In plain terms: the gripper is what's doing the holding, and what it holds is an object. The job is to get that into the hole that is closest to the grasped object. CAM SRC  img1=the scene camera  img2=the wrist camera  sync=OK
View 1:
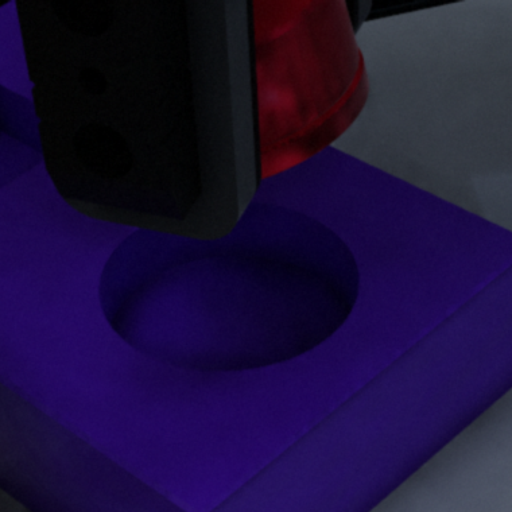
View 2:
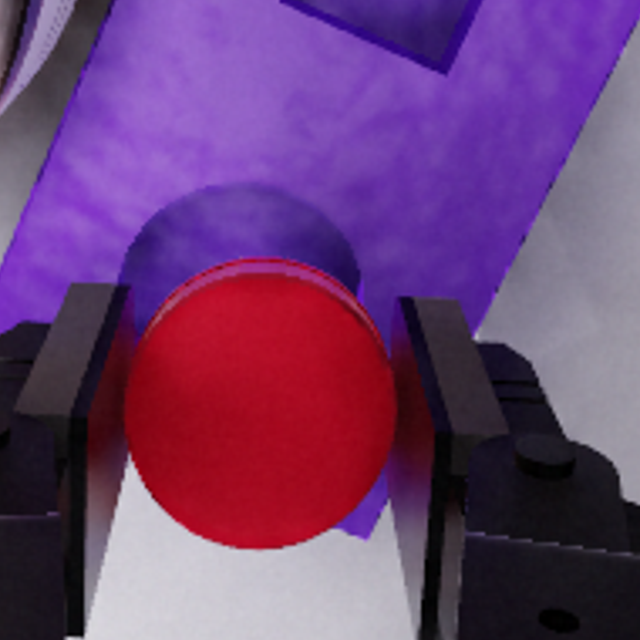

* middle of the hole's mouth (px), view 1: [227, 281]
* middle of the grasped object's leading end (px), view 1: [239, 117]
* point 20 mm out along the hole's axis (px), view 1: [217, 148]
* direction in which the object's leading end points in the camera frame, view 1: [0.33, 0.69, 0.64]
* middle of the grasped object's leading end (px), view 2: [260, 388]
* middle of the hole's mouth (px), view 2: [239, 303]
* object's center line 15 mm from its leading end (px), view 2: [258, 415]
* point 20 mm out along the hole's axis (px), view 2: [233, 365]
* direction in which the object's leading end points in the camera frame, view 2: [0.02, -0.01, 1.00]
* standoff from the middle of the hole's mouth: 22.4 mm
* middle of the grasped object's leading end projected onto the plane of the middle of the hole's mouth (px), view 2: [263, 316]
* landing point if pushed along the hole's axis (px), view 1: [248, 268]

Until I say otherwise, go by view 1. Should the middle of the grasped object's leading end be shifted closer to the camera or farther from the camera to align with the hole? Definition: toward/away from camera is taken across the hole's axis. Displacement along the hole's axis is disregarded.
closer

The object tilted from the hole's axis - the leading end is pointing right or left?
right

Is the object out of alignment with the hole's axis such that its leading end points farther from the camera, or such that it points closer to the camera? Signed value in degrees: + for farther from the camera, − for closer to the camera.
-6

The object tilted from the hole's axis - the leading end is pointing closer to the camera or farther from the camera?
closer
